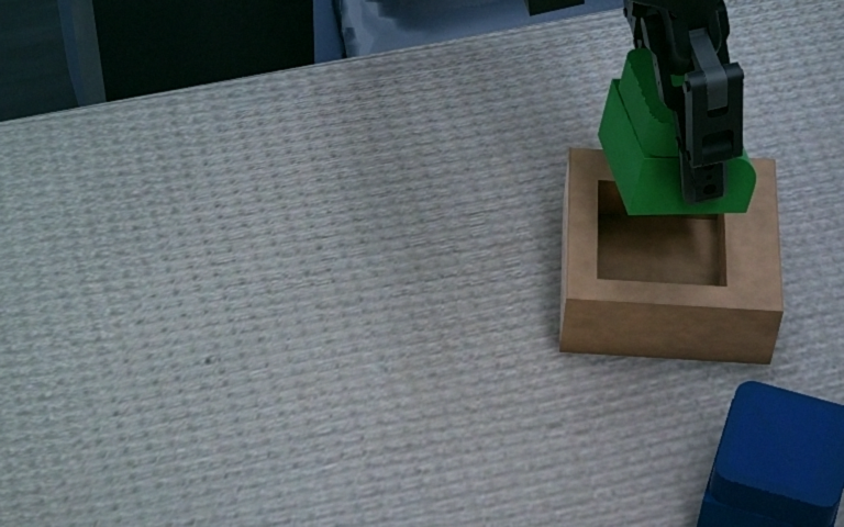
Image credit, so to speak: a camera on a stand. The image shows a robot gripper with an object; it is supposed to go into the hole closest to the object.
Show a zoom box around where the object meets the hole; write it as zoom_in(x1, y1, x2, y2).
zoom_in(470, 30, 800, 360)
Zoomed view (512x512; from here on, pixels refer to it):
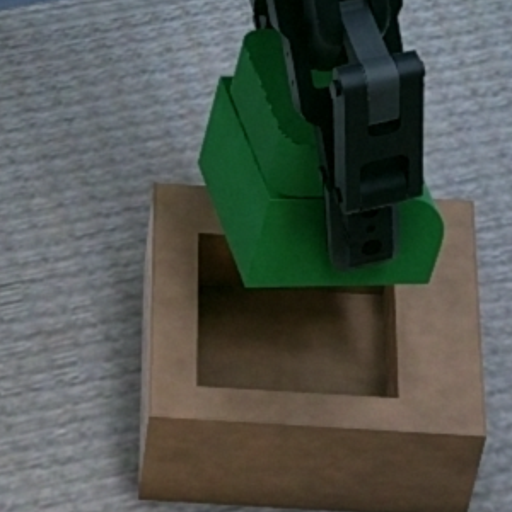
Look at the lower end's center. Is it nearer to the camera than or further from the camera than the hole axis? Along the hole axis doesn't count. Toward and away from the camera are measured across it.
Further
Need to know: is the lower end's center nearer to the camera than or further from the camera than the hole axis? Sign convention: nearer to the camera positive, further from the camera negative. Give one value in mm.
-9.8
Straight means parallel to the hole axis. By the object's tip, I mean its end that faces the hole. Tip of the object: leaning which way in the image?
Left
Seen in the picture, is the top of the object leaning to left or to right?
right
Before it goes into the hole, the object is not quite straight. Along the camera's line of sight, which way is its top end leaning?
Away from the camera
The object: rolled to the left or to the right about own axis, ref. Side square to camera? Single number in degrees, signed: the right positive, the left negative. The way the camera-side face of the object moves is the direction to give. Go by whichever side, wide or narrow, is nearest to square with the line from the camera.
26
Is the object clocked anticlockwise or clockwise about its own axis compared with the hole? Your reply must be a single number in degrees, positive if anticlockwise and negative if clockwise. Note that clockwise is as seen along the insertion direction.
13
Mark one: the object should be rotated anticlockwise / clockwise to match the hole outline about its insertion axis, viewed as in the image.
clockwise
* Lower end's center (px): (311, 222)
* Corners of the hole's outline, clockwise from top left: (198, 232), (393, 244), (398, 398), (196, 386)
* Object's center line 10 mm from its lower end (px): (318, 199)
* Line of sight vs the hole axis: 39°
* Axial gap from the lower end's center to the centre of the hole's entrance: 36.0 mm
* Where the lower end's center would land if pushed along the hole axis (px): (299, 291)
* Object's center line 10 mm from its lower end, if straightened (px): (315, 202)
